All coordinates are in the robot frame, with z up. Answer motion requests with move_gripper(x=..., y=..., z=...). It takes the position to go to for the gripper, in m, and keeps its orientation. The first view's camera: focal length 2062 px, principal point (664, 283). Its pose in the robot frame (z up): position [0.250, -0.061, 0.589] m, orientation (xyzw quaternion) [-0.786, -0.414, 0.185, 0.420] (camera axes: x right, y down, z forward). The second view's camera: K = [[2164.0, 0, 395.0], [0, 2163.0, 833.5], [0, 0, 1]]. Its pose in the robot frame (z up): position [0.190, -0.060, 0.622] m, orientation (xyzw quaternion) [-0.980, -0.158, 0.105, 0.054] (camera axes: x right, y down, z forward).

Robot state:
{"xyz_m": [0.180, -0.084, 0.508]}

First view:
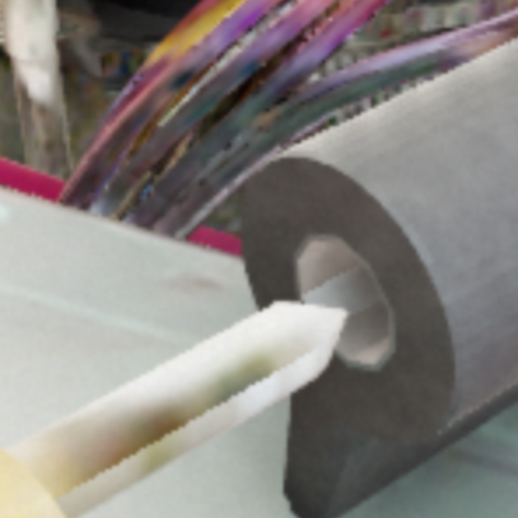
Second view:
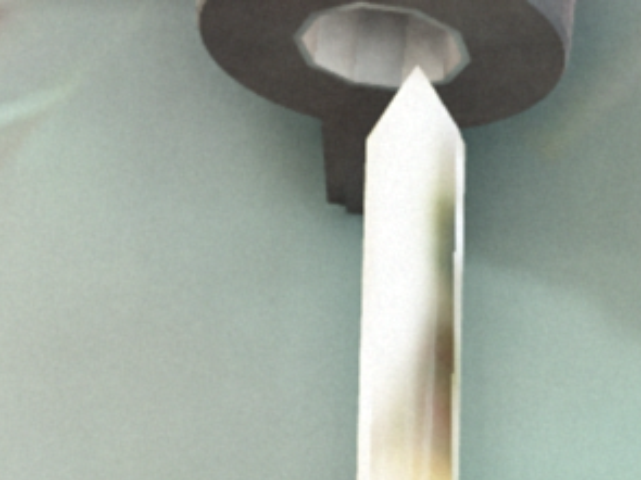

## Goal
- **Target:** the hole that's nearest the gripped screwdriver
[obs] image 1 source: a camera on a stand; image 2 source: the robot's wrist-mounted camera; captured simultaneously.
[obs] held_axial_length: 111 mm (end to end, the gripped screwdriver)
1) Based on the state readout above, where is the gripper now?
[0.180, -0.084, 0.508]
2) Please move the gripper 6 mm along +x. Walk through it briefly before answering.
Now at [0.180, -0.084, 0.508]
Move by [0.006, 0.000, 0.000]
x: 0.180 + 0.006 = 0.186
y: -0.084 + 0.000 = -0.084
z: 0.508 + 0.000 = 0.508
So: move_gripper(x=0.186, y=-0.084, z=0.508)
